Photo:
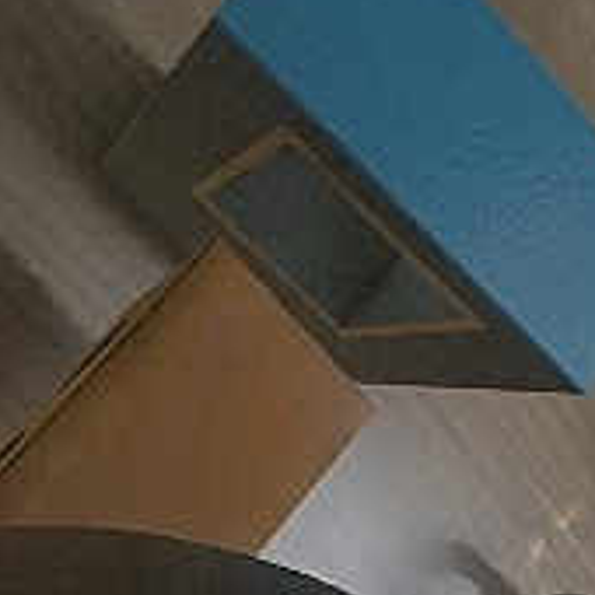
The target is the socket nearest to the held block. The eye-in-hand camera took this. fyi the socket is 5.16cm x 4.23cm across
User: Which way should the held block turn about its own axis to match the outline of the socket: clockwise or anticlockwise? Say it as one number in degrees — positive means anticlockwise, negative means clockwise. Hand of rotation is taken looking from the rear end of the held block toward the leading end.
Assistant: -2
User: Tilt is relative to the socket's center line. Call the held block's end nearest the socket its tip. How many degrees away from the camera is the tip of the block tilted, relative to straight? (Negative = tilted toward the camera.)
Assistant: 13°
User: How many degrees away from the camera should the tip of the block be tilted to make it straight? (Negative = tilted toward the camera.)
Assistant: -13°
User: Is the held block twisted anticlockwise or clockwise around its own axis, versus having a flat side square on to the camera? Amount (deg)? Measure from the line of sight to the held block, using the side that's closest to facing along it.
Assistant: clockwise, 10 degrees
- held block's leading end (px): (242, 350)
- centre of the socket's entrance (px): (320, 251)
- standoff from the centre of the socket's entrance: 24.1 mm
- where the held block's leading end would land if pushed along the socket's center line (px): (321, 251)
